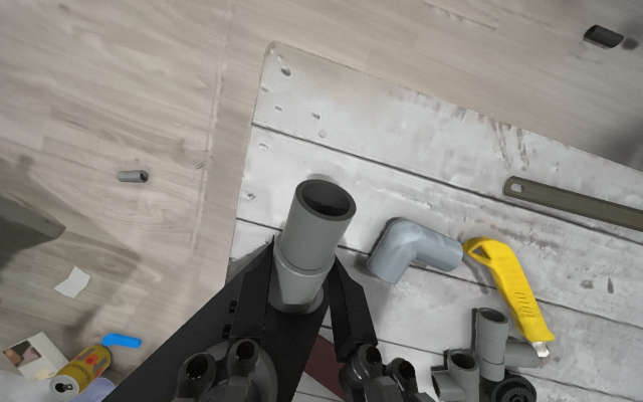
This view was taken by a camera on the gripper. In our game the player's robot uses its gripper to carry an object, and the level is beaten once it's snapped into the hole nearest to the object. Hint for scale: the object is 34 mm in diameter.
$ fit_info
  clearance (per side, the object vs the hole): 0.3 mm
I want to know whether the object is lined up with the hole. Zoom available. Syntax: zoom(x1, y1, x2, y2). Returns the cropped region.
zoom(160, 160, 390, 390)
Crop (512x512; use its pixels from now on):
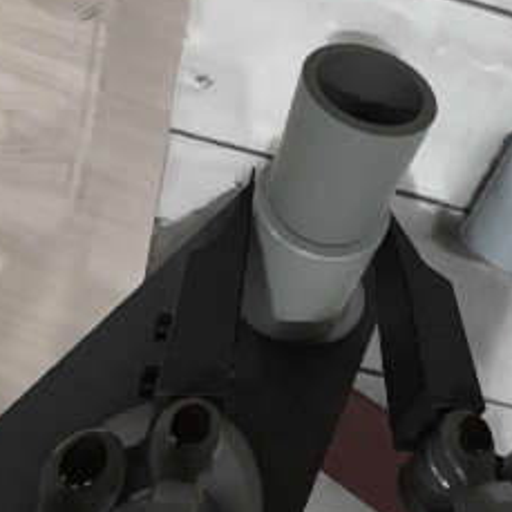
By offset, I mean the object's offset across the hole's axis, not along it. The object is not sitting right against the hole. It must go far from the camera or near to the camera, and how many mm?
Far from the camera, by 5.6 mm.
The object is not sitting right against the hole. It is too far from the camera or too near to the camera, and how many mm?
Too near to the camera, by 5.6 mm.
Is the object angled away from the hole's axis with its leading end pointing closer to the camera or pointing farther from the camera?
farther
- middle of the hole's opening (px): (300, 283)
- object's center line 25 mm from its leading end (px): (310, 233)
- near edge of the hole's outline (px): (285, 330)
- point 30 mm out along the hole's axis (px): (326, 210)
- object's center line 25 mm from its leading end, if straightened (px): (311, 218)
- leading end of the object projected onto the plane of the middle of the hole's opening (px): (286, 294)
